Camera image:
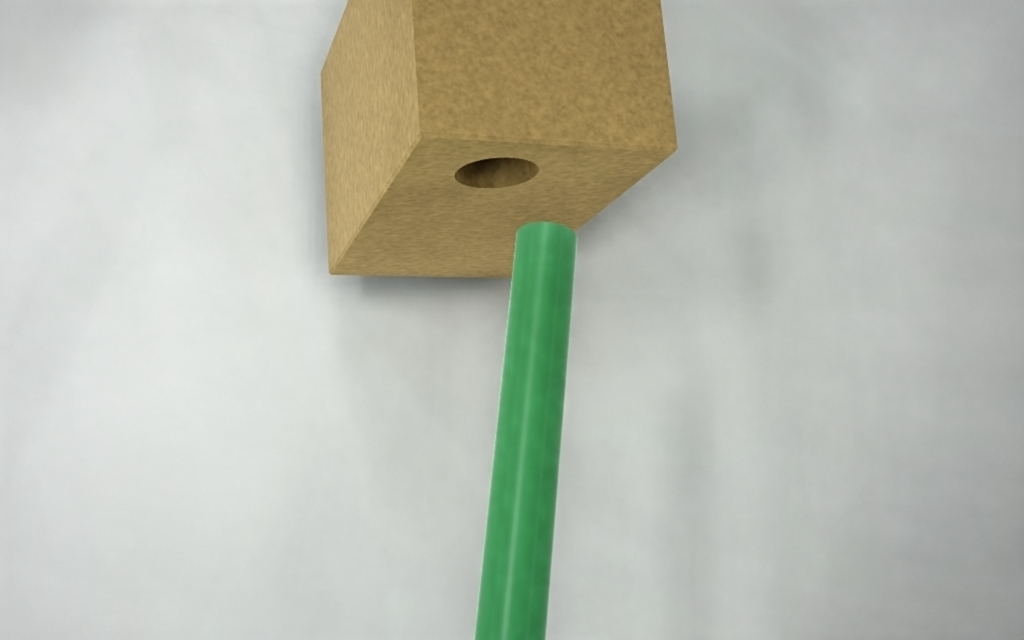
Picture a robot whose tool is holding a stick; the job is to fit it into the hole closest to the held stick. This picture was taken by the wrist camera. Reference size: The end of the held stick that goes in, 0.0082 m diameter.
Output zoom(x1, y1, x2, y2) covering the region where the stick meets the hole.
zoom(300, 20, 810, 530)
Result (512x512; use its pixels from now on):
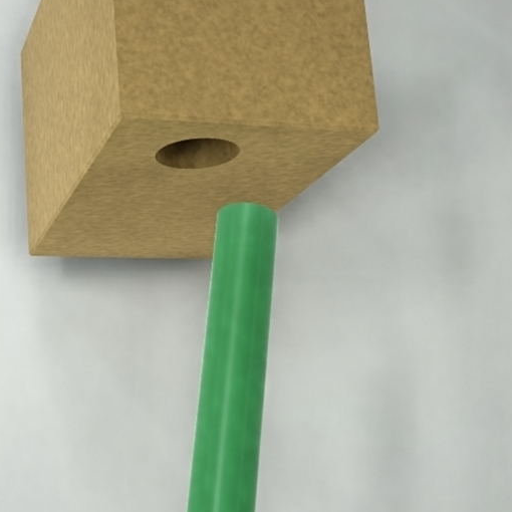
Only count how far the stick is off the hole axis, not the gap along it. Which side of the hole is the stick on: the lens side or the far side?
the lens side
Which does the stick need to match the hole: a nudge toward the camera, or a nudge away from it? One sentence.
It needs a nudge away from the camera.
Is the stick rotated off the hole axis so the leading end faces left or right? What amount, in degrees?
9.6 deg right
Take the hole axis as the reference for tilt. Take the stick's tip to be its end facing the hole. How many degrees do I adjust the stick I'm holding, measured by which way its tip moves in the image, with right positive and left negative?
-9.6°
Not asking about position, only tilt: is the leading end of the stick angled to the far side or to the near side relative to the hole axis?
Far side
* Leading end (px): (247, 217)
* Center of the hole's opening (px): (197, 154)
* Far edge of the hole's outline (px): (199, 168)
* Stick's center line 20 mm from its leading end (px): (233, 361)
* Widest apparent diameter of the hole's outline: 85 px
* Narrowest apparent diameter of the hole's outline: 30 px
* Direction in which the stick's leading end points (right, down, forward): [0.10, -0.91, 0.39]
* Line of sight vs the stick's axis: 62.4 deg
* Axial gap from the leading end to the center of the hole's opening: 12 mm
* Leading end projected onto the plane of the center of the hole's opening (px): (240, 130)
